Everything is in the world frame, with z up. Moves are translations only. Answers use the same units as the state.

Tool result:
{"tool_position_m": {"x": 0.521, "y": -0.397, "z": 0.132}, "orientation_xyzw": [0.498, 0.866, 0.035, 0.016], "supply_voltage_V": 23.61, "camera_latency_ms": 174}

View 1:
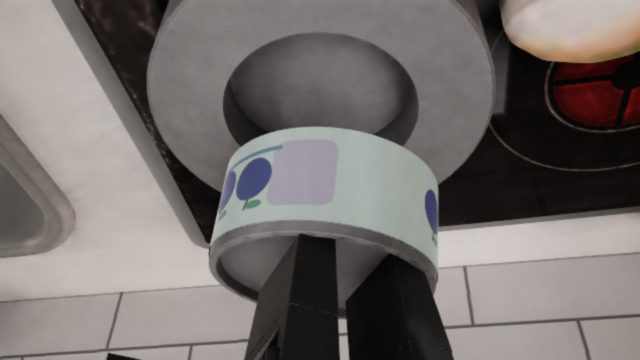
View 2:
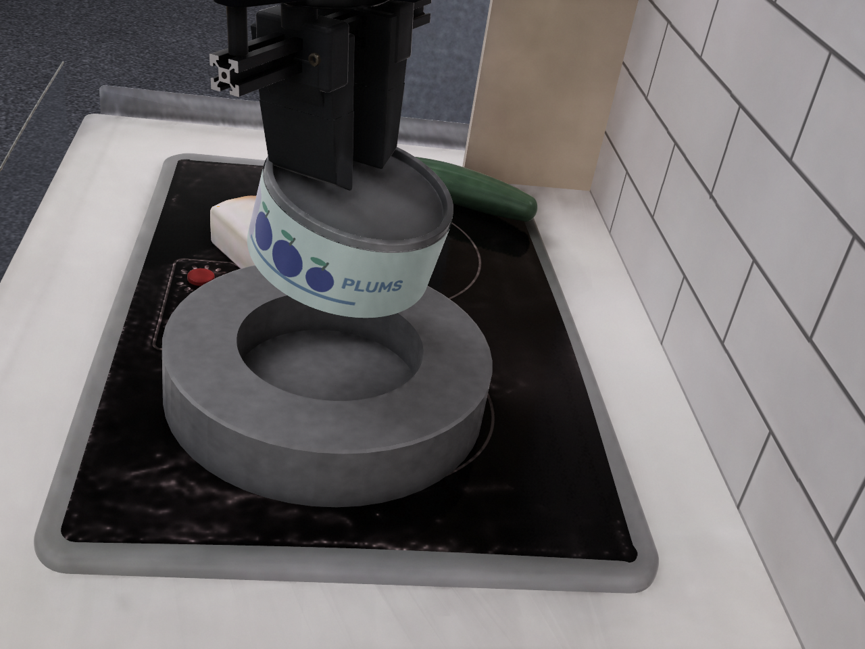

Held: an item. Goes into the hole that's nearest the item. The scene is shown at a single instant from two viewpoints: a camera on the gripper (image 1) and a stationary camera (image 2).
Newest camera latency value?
174 ms
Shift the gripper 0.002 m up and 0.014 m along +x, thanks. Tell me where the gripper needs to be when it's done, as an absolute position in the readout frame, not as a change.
{"x": 0.535, "y": -0.397, "z": 0.134}
